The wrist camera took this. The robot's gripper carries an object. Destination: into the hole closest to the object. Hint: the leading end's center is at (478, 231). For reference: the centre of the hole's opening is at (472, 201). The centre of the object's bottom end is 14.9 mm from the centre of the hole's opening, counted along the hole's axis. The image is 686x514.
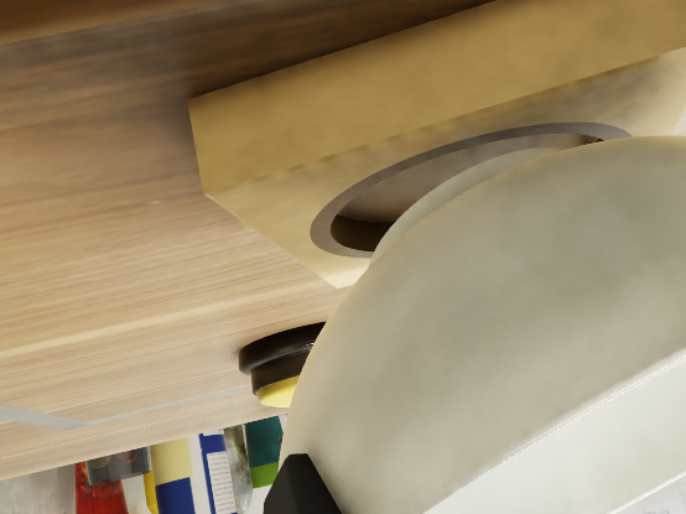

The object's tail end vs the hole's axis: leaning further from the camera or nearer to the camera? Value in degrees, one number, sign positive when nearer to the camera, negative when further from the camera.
11
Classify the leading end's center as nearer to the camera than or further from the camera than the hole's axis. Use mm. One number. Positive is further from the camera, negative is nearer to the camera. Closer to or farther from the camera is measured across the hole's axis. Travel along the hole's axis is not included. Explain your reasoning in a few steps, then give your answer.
Leading end at (478, 231), hole at (472, 201)
Gap along the axis ≈ 14.9 mm
Pushed straight in, it lands at (462, 175)
Its miss has a component of 27.0 px nearer to the camera
Scale that way ≈ 1.2 px/mm
Offset = 27.0 / 1.2 = 22.5 mm
Answer: -22.5
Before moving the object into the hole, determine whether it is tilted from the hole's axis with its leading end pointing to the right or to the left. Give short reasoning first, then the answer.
Leading end at (478, 231)
50 mm back along its center line: (589, 414)
If it were straight, that would be at (537, 439)
The difference has a component of 55.4 px to the right
At about 4.66 px/mm, that's 55.4 / 4.66 = 11.9 mm
Its tail end leans asin(11.9 / 50) = 14° that way, so its leading end points to the left
Answer: left
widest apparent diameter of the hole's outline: 296 px
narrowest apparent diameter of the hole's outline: 89 px
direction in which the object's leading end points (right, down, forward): [-0.41, -0.77, 0.49]
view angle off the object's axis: 64°
